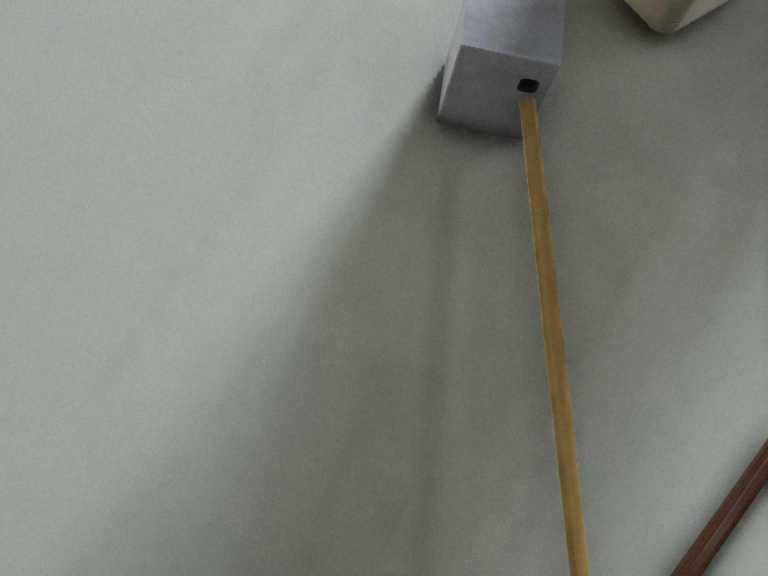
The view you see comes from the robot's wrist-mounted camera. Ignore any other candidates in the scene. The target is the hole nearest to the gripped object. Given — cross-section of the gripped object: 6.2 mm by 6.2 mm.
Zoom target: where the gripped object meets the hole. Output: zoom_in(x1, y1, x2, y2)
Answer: zoom_in(470, 60, 590, 180)
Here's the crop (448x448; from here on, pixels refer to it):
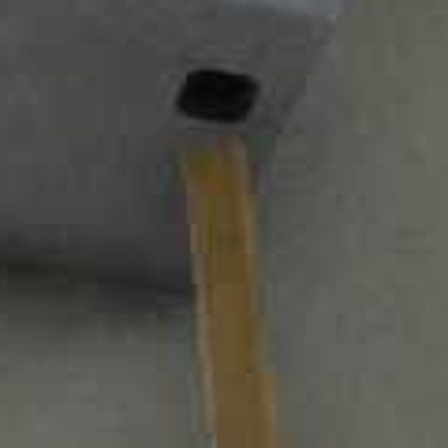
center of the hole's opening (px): (217,96)
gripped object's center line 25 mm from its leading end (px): (235,350)
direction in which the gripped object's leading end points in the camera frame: [0.01, -0.88, 0.48]
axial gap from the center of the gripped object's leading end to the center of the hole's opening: 8.5 mm
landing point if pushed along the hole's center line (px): (220,93)
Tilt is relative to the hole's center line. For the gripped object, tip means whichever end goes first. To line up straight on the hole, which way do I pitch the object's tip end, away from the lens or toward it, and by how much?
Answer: Toward the lens, 4°
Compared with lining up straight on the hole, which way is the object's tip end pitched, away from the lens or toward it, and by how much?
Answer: Away from the lens, 4°
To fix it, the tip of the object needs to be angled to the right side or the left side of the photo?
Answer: It needs to be angled to the right side.
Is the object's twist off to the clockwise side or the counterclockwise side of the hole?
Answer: counterclockwise
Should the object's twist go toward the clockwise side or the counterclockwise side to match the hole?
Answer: clockwise
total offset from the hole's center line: 0.6 mm
